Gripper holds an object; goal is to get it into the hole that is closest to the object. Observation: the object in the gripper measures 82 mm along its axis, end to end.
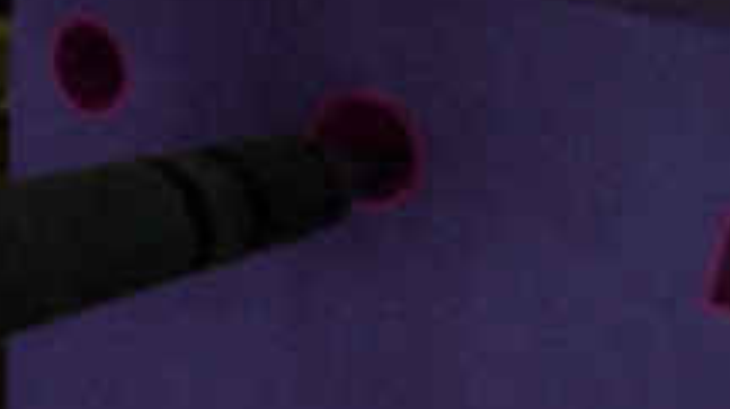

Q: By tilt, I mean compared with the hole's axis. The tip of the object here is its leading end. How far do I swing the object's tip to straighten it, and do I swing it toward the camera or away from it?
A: 2°, toward the camera
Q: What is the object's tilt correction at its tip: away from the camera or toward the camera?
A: The tip needs 2° toward the camera.
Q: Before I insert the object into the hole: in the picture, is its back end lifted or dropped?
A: Lifted
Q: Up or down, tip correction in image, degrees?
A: Up 5°
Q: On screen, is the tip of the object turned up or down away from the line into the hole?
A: down
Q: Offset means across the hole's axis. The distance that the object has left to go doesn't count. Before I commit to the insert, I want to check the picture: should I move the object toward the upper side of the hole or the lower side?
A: Move it toward the upper side in the picture.
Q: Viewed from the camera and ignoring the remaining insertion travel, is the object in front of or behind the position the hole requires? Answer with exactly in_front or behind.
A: in_front
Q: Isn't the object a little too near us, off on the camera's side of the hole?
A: Yes
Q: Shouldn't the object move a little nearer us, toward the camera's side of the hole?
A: No
